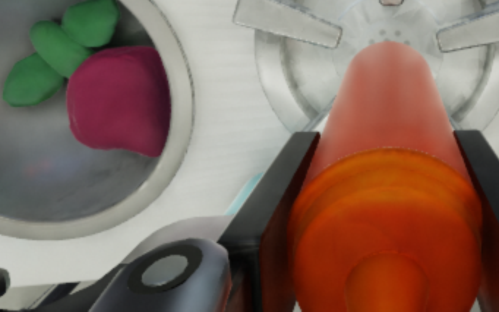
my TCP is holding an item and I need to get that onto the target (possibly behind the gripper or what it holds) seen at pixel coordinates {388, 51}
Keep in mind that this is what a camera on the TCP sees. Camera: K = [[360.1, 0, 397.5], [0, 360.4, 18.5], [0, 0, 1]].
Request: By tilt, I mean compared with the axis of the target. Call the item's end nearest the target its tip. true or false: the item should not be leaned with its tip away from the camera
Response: true
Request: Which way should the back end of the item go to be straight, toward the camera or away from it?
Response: Away from the camera, by 2°.
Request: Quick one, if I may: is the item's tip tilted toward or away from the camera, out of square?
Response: Away
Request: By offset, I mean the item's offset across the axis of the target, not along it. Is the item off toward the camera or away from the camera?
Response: away from the camera
